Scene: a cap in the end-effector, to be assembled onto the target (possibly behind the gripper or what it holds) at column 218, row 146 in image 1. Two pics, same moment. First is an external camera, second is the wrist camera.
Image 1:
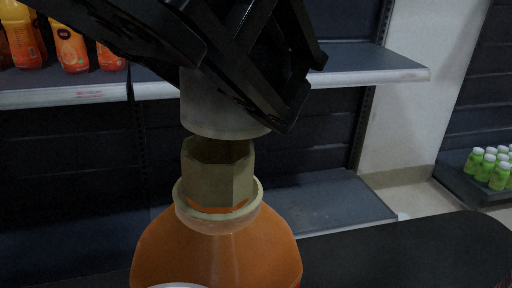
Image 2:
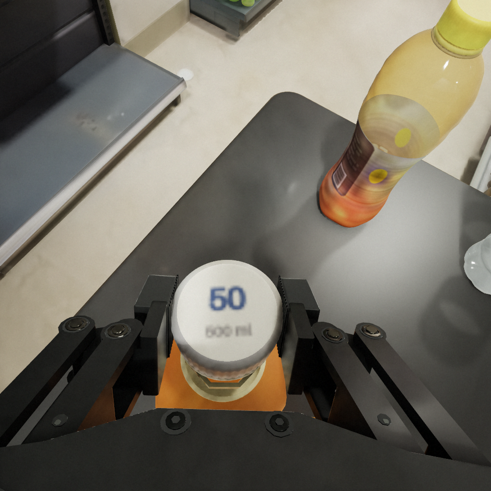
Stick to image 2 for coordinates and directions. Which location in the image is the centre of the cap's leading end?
(226, 328)

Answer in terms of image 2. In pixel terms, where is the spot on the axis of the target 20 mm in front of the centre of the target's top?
(228, 338)

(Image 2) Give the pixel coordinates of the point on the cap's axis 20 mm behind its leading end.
(227, 310)

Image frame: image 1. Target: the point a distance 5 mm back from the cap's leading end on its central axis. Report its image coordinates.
(228, 106)

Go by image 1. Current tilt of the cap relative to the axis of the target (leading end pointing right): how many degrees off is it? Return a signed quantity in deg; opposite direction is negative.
-1

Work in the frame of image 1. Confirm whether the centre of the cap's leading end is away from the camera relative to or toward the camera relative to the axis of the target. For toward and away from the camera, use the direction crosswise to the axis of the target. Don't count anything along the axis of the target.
away

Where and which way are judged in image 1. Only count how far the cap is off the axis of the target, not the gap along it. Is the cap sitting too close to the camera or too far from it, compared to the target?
Too far

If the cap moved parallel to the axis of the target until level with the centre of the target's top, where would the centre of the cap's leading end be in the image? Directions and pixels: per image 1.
(228, 141)

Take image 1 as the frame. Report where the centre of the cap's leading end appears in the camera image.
(228, 120)

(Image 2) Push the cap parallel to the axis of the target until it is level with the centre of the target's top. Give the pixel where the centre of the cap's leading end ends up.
(225, 333)

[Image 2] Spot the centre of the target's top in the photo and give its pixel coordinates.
(225, 348)

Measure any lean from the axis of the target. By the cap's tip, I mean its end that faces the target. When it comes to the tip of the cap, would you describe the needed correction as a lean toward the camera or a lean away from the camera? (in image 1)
Away

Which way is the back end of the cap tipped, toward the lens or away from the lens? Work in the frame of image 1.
Away from the lens

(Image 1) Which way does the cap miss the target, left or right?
right

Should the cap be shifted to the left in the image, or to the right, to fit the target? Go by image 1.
It should be shifted to the left.
